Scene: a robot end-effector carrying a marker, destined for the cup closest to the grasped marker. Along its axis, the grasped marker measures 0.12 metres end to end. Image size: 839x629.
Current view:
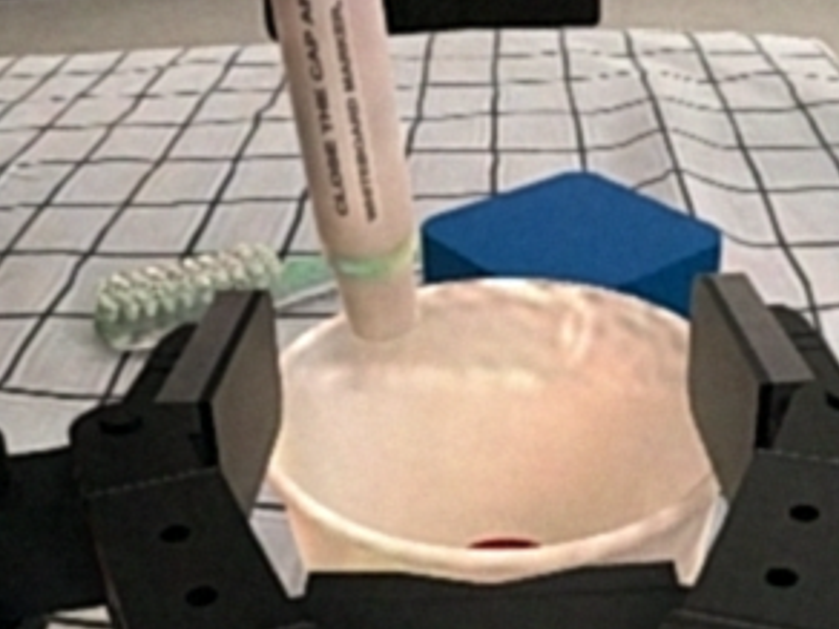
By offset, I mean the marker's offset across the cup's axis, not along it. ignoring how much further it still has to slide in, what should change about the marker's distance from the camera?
make it closer
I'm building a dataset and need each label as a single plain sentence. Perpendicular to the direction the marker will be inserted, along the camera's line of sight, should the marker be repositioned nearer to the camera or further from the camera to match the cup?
It should be repositioned nearer to the camera.
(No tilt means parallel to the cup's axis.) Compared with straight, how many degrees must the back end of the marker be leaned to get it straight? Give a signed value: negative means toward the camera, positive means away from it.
+3.4°
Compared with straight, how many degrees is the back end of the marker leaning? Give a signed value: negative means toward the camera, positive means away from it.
-3.4°
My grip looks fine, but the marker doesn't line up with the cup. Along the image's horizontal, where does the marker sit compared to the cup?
To the left of it.
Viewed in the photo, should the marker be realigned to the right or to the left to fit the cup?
Right
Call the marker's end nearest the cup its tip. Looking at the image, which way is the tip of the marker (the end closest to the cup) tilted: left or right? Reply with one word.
right
